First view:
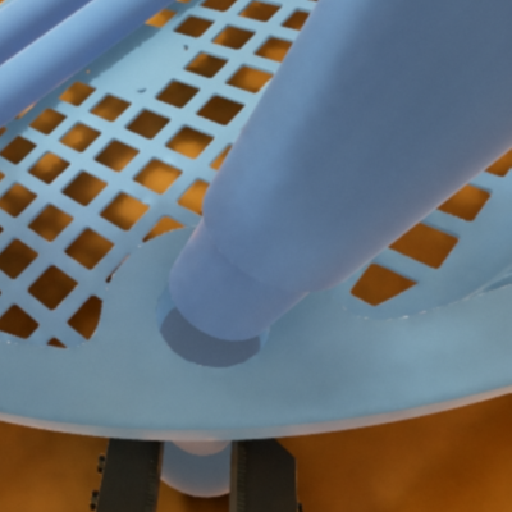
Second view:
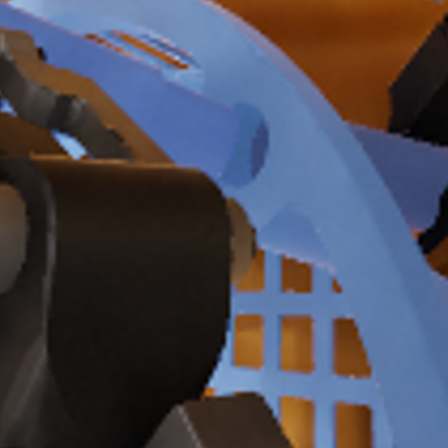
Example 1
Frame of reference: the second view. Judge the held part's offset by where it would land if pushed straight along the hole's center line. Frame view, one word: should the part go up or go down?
up
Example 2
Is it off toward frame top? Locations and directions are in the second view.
No
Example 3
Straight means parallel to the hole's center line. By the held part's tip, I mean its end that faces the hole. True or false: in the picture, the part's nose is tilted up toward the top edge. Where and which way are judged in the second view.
False
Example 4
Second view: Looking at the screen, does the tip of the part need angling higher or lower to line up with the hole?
Higher
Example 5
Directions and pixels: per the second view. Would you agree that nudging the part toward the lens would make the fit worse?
No
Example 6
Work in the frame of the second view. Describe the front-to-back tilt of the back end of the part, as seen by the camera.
Leaning away from the camera
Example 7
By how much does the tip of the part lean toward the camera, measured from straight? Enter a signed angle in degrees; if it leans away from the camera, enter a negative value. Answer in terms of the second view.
18°
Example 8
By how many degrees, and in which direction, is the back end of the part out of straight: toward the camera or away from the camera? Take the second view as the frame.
18°, away from the camera
